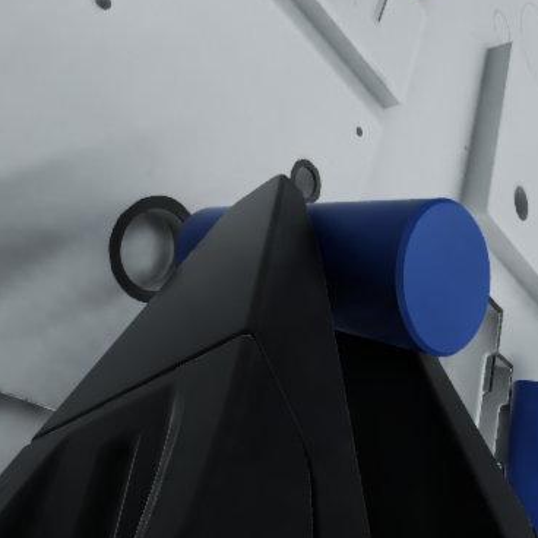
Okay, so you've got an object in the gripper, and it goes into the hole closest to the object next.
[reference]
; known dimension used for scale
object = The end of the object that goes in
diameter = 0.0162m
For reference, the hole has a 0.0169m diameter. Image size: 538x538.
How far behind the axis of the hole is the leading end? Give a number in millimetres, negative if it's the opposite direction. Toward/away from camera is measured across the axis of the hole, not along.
2
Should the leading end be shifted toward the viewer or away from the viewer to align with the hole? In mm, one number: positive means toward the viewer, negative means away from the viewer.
2
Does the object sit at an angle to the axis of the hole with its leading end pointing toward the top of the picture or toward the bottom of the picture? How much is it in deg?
3° up
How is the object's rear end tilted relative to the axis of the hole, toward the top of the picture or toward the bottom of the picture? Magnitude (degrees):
3° down
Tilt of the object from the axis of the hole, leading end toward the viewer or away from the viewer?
Away
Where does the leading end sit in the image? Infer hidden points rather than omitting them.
(213, 250)
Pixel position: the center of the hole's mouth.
(158, 249)
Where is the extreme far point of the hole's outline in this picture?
(193, 248)
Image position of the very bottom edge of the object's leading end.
(211, 294)
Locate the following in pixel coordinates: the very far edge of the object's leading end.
(249, 250)
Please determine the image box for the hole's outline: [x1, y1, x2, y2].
[120, 208, 193, 291]
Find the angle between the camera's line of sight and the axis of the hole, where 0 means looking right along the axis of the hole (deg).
30
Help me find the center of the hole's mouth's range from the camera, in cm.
10.4 cm
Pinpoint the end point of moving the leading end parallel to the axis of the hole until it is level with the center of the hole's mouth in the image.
(166, 250)
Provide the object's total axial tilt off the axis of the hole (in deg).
7
